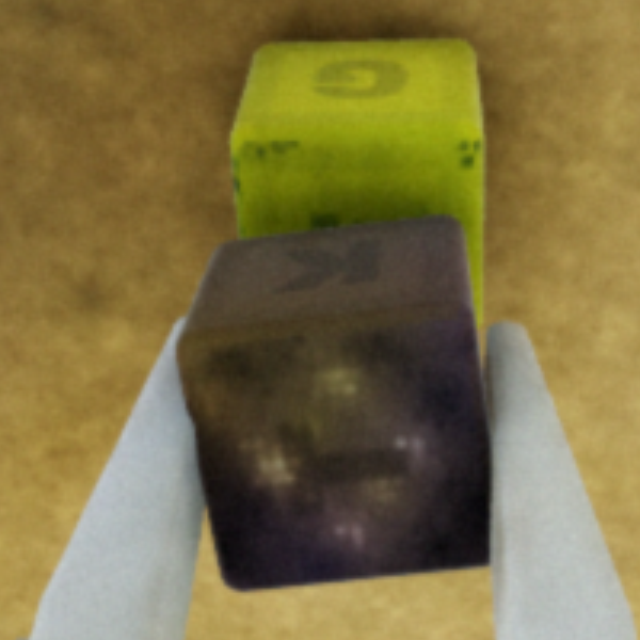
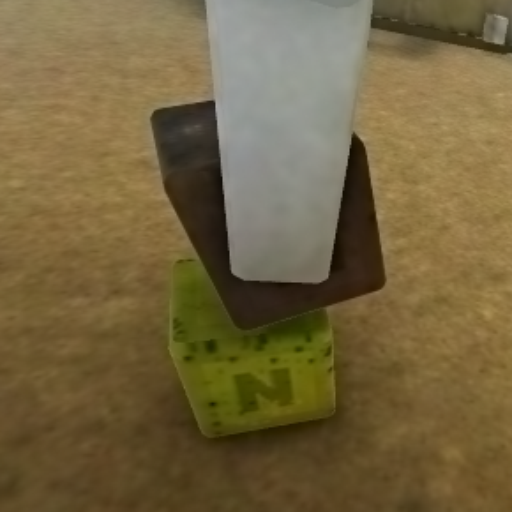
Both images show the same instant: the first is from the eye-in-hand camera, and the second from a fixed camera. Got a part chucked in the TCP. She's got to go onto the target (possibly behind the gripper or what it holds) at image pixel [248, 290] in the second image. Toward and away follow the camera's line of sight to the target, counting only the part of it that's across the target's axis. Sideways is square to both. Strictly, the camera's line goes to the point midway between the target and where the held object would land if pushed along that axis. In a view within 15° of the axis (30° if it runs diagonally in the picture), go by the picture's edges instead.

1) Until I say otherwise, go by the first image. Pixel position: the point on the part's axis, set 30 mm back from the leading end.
(343, 434)
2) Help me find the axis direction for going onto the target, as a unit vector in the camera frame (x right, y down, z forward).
[0.04, -0.47, 0.88]
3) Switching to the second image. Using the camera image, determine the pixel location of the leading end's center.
(299, 272)
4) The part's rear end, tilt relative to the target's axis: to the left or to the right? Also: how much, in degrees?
Left, 10.4°
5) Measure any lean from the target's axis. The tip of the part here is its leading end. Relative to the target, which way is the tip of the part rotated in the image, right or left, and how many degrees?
Right, 10.4 degrees
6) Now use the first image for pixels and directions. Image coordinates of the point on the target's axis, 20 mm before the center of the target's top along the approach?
(353, 319)
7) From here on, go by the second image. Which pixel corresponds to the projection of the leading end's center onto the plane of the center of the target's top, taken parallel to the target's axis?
(301, 289)
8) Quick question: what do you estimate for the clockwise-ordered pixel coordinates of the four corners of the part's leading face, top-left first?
(216, 255), (344, 222), (389, 291), (240, 338)
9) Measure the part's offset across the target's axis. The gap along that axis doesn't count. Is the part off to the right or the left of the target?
It's off to the right.
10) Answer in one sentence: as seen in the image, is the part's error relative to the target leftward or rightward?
Its error is rightward.
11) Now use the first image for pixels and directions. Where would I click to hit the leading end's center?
(353, 336)
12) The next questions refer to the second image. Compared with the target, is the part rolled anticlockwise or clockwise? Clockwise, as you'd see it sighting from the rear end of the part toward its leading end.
Anticlockwise
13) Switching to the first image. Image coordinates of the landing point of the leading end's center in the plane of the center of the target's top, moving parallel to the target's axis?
(354, 316)
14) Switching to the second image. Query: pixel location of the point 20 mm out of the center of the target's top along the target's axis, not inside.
(234, 219)
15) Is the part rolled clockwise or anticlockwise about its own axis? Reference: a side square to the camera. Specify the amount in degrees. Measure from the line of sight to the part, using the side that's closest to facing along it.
Anticlockwise, 4.0°
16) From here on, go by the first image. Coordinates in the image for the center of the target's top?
(359, 243)
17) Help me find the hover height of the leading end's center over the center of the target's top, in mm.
5.4 mm
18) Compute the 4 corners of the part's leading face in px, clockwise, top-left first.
(213, 238), (459, 208), (487, 430), (254, 456)
